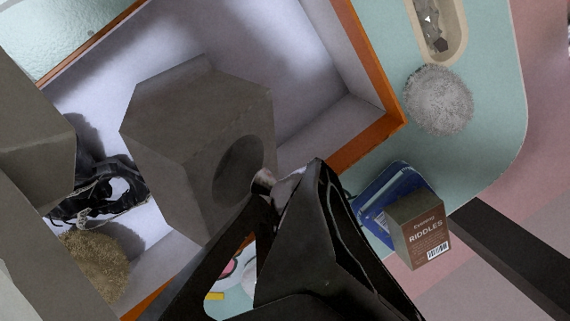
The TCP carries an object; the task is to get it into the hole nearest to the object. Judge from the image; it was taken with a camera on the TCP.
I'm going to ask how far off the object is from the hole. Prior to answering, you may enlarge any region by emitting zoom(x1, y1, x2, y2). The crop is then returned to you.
zoom(180, 110, 320, 250)
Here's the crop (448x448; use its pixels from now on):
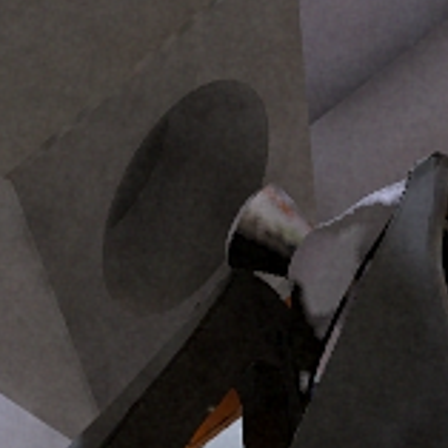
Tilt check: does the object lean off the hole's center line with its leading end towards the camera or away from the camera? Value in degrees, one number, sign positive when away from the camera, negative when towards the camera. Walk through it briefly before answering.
If it were straight, the object would be seen about 63° from end-on
It's seen about 70° from end-on
Its rear end leans 70 - 63 = 7° away from the camera, so its leading end points towards the camera
=> -7
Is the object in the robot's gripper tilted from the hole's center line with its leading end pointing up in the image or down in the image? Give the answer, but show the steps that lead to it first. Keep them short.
Leading end at [249, 222]
10 mm back along its center line: [310, 256]
If it were straight, that would be at [309, 252]
The difference has a component of 3.3 px down in the image
At about 7.52 px/mm, that's 3.3 / 7.52 = 0.4 mm
Its rear end leans asin(0.4 / 10) = 2° that way, so its leading end points up in the image
=> Up
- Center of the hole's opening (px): [192, 199]
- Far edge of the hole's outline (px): [245, 225]
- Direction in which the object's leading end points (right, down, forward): [-0.85, -0.44, 0.30]
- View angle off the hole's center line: 60°
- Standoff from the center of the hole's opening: 9.3 mm
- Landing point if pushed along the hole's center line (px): [196, 196]
